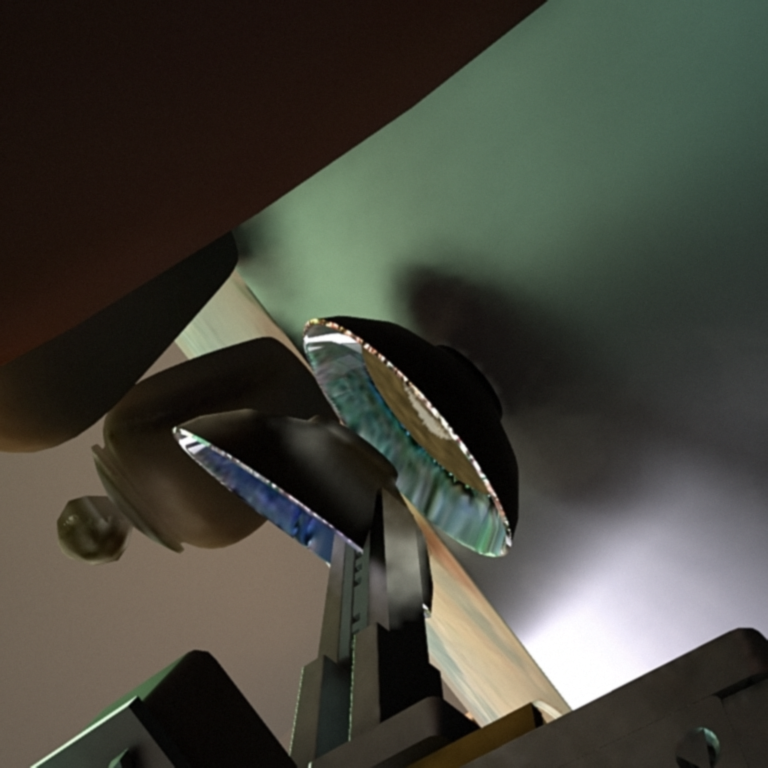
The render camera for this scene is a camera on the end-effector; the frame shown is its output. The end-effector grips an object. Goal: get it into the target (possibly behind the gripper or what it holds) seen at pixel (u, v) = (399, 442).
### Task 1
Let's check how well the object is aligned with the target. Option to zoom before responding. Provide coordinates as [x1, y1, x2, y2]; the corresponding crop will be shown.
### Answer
[120, 110, 570, 560]
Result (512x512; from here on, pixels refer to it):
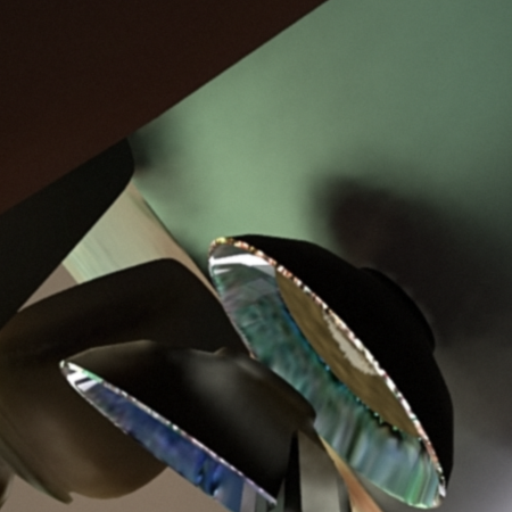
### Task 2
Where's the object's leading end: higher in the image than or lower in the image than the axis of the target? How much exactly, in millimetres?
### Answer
higher, 7 mm
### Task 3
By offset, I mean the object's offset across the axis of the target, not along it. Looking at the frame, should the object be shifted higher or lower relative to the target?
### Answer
Lower
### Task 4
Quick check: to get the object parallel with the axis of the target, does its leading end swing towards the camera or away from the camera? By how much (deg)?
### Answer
0°
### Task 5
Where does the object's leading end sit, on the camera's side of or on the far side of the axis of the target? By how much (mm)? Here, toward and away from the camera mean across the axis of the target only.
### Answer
far side, 1 mm
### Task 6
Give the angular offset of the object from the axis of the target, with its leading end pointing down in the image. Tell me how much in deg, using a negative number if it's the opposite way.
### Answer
-14
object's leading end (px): [268, 383]
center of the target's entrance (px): [317, 378]
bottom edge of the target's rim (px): [424, 504]
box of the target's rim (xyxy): [212, 246, 436, 503]
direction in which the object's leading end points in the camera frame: [0.56, -0.77, 0.30]
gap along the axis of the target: 10 mm
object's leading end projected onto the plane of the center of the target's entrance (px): [299, 357]
